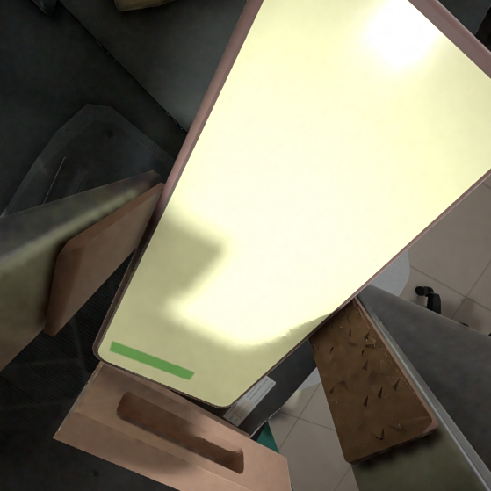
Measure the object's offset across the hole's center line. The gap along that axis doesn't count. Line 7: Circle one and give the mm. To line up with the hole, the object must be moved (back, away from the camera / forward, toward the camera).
Back, away from the camera, 9 mm

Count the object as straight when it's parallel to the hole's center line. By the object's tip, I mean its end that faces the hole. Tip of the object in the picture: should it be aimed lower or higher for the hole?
higher

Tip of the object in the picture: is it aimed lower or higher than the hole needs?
lower

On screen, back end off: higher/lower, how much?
Higher, 5°

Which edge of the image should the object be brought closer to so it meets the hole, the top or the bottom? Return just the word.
bottom

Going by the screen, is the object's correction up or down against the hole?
The correction is down on the screen.

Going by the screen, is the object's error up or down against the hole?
The error is up on the screen.

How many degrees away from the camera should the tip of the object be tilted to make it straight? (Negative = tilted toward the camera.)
-6°
